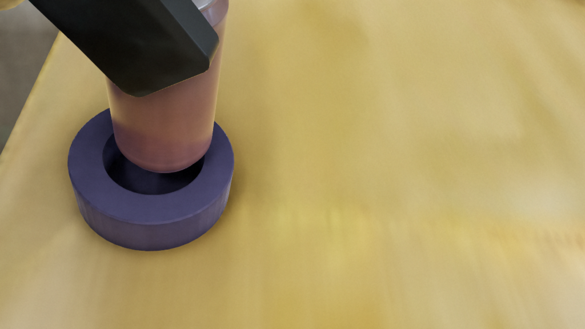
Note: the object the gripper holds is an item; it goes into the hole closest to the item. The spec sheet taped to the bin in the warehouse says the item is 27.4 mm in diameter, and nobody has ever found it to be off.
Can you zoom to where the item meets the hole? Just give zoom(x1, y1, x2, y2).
zoom(30, 30, 260, 260)
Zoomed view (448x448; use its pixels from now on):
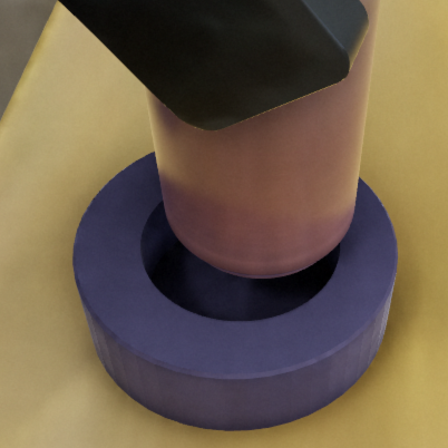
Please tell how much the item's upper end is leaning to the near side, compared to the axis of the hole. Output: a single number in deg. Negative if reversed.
+4
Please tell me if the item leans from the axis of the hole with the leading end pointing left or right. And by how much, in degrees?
0°
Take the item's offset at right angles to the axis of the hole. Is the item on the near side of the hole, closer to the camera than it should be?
No
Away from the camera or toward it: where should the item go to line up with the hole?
Toward it
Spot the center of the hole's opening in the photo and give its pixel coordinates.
[243, 241]
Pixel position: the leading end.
[262, 213]
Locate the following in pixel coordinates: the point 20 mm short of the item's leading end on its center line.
[260, 125]
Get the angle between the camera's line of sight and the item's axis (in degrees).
37°
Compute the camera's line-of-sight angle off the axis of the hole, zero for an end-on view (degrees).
39°
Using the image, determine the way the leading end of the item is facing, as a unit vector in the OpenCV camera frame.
[-0.22, 0.55, 0.80]
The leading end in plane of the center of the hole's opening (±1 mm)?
Yes
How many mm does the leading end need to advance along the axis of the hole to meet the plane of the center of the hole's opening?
1.0 mm
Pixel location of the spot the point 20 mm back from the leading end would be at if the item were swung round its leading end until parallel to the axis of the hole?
[261, 118]
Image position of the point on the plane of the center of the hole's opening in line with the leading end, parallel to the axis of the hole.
[262, 217]
